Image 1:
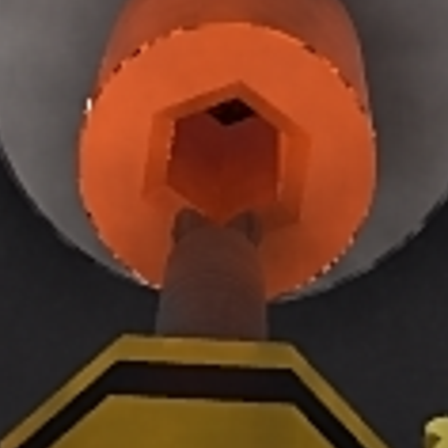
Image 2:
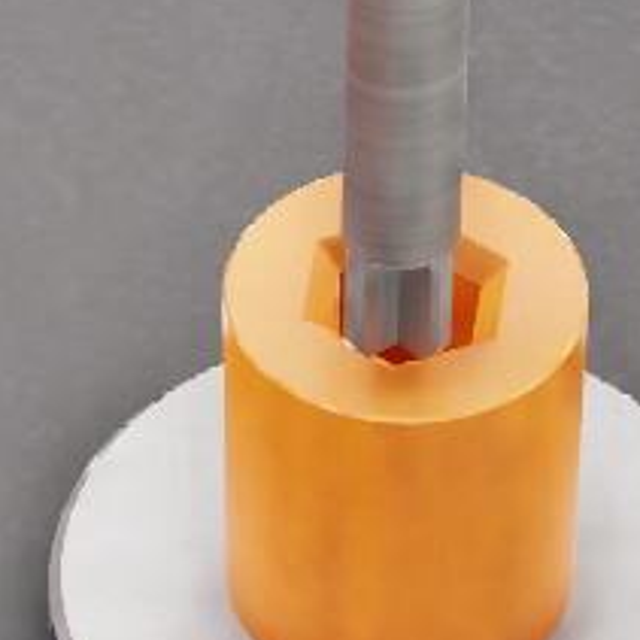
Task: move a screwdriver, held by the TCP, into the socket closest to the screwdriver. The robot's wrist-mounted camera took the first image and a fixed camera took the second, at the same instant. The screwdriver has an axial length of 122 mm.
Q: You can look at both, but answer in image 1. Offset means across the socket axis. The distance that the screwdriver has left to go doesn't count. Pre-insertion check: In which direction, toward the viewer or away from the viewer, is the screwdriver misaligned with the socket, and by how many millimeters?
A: Away from the viewer, 7.0 mm

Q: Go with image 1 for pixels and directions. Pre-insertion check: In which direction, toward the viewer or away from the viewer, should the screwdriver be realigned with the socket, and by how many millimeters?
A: Toward the viewer, 7.0 mm

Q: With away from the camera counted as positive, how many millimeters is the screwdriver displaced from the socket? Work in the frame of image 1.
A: 7.0 mm

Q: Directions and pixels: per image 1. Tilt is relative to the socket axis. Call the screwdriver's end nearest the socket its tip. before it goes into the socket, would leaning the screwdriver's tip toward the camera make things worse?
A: no

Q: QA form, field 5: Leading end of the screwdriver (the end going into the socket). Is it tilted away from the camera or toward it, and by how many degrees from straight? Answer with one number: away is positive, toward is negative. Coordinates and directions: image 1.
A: 6°

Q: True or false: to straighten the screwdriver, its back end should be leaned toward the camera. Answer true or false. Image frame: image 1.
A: false
